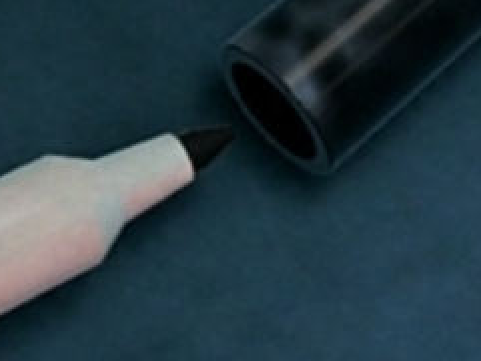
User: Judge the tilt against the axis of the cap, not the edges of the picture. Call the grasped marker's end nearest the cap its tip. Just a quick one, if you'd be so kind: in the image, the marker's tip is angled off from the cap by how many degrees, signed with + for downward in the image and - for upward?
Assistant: +13.6°

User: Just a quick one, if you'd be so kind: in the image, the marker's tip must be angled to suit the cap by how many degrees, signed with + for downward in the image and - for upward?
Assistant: -13.6°

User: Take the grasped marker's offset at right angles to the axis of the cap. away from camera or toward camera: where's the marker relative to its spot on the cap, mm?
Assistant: toward camera, 2 mm

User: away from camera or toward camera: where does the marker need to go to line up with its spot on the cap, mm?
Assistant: away from camera, 2 mm

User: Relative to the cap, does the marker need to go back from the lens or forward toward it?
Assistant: Back from the lens, 2 mm.

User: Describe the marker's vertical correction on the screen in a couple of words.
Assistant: Move it down

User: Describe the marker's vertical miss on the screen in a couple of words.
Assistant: Too far up
